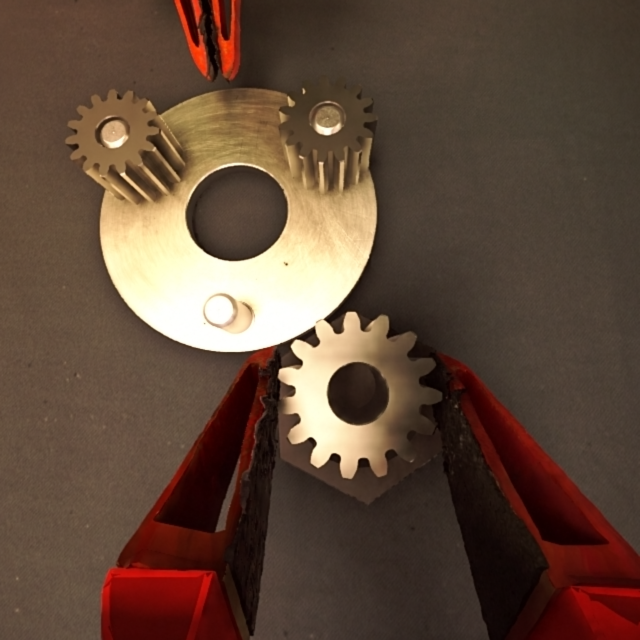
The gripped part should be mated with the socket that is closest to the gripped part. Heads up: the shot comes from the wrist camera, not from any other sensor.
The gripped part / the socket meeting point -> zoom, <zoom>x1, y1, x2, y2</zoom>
<zoom>220, 250, 490, 520</zoom>
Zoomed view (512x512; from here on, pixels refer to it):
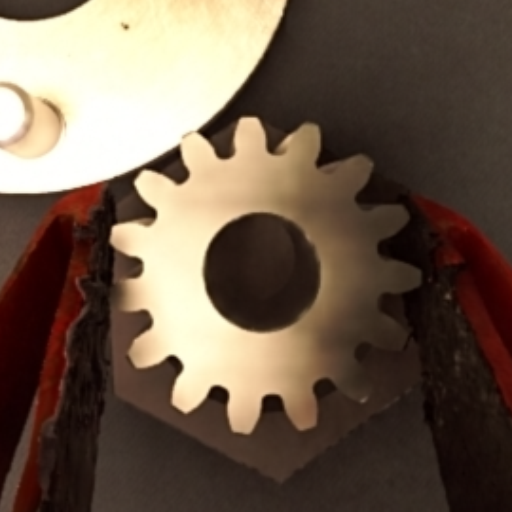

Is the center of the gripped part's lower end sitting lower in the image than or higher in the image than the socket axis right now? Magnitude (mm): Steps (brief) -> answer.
Leading end at (250, 255), socket at (263, 290)
Gap along the axis ≈ 12.5 mm
Pushed straight in, it lands at (246, 253)
Its miss has a component of 37.0 px up in the image
Scale that way ≈ 5.37 px/mm
Offset = 37.0 / 5.37 = 6.9 mm
=> 6.9 mm higher

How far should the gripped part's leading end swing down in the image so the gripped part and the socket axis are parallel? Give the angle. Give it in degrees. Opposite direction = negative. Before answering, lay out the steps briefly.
Leading end at (250, 255)
20 mm back along its center line: (258, 267)
If it were straight, that would be at (258, 261)
The difference has a component of 6.7 px down in the image
At about 7.21 px/mm, that's 6.7 / 7.21 = 0.9 mm
Its tail end leans asin(0.9 / 20) = 3° that way, so its leading end points up in the image
=> 3
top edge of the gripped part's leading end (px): (248, 133)
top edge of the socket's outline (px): (261, 173)
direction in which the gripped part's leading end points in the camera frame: [0.04, 0.10, 0.99]
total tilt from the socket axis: 3 degrees
